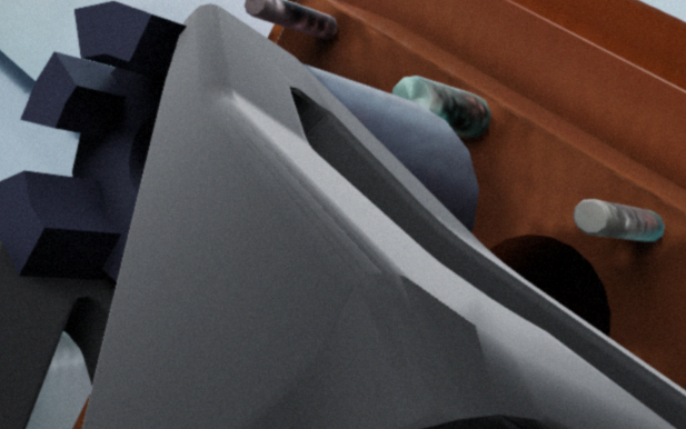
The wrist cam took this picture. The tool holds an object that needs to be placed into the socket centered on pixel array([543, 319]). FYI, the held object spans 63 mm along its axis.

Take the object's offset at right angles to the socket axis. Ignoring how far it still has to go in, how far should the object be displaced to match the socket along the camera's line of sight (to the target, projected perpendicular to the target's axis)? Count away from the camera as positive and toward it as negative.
+2.0 mm
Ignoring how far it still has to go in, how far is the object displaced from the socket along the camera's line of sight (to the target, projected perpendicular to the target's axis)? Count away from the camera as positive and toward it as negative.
-2.0 mm
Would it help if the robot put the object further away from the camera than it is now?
Yes
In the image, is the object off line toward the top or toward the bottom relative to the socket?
Toward the top
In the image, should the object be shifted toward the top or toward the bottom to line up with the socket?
Toward the bottom
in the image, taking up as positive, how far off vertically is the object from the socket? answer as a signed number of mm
+17.4 mm
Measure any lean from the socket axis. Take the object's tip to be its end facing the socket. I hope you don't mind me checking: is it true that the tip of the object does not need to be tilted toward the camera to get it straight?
No
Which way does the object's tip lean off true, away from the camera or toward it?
Away
